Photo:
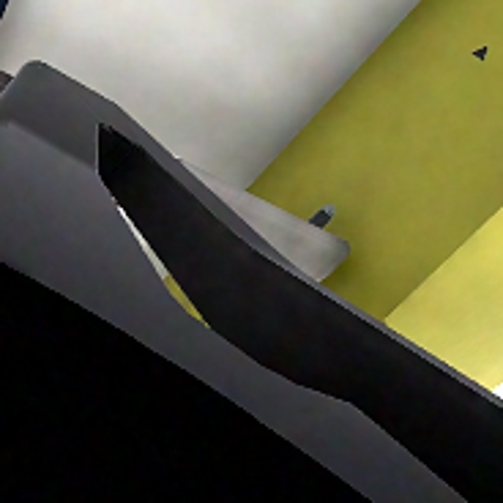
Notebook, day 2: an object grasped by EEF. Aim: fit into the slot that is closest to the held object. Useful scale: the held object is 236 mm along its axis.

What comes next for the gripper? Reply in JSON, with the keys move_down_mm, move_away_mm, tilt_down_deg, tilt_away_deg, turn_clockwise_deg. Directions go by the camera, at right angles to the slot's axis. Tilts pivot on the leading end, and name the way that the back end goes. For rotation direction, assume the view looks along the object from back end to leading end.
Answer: {"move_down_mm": -4.0, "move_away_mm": 9.5, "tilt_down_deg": -2, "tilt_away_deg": 5, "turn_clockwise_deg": 0}

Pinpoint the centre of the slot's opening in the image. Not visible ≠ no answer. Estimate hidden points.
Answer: x=310, y=229

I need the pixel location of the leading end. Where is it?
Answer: x=333, y=264

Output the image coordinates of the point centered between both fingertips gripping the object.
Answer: x=47, y=132

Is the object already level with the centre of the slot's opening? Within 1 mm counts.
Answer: yes

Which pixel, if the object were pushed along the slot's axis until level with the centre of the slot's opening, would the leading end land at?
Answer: x=333, y=264

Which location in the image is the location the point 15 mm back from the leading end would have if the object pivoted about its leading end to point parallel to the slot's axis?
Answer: x=286, y=239

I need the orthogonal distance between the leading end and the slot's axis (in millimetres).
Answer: 10.3 mm
